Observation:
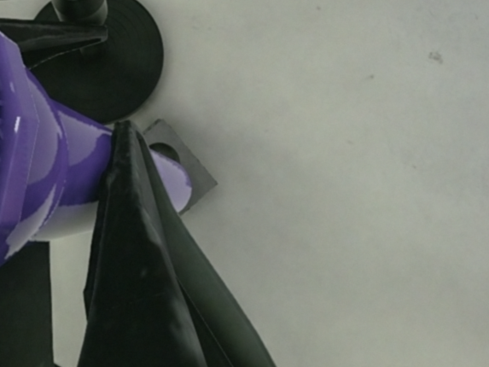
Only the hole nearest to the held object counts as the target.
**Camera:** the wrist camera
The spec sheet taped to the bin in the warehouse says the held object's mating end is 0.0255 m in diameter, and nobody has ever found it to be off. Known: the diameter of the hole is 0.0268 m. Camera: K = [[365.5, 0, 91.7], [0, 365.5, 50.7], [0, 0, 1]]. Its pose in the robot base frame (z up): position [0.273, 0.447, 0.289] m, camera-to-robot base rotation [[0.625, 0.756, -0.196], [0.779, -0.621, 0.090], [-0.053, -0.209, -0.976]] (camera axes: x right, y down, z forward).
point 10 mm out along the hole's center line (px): (162, 164)
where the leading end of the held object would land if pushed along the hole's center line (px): (168, 184)
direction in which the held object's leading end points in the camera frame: [0.40, 0.35, 0.85]
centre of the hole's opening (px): (160, 163)
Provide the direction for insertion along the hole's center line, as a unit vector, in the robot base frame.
[0.00, 0.00, -1.00]
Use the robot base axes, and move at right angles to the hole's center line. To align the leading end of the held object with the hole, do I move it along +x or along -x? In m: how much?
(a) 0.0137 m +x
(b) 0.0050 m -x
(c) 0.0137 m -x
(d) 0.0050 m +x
c
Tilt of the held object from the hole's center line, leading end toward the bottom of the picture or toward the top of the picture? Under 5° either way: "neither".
down
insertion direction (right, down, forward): [0.05, 0.21, 0.98]
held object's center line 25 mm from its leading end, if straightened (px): (178, 194)
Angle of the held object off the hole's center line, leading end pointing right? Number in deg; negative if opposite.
21
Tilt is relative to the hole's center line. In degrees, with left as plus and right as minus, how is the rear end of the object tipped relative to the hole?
+21°
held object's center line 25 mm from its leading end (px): (161, 185)
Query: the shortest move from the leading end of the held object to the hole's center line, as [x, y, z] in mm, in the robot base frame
[-13.7, 4.6, 0.0]
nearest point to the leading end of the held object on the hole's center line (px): (162, 164)
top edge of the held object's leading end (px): (171, 166)
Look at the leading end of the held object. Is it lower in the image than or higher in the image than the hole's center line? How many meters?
0.0136 m lower
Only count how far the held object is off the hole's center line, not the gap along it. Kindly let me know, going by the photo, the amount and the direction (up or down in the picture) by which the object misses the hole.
Down, 13.6 mm
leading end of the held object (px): (171, 187)
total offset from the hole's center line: 0.0144 m
